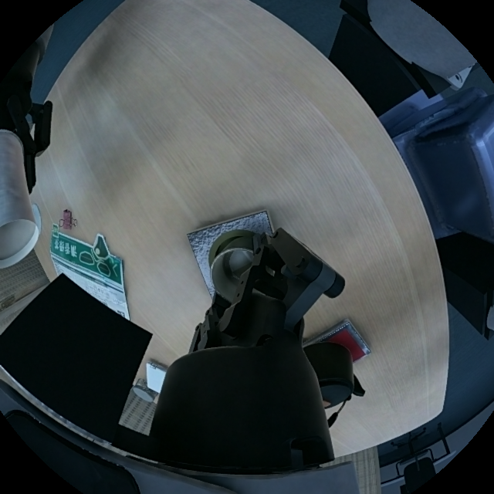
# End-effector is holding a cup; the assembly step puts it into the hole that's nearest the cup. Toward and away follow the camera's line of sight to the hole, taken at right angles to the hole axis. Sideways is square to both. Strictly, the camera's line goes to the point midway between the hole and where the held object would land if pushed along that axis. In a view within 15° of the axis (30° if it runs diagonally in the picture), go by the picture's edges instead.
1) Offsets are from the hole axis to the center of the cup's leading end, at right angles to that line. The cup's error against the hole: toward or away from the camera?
Toward

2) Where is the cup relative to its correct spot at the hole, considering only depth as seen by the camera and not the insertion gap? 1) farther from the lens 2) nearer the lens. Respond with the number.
2

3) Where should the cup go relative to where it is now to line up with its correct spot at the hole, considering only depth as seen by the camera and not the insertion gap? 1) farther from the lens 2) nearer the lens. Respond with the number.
1

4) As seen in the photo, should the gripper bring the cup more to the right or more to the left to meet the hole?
It should bring it more to the left.

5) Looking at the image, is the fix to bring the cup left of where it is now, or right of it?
The fix is to bring it left.
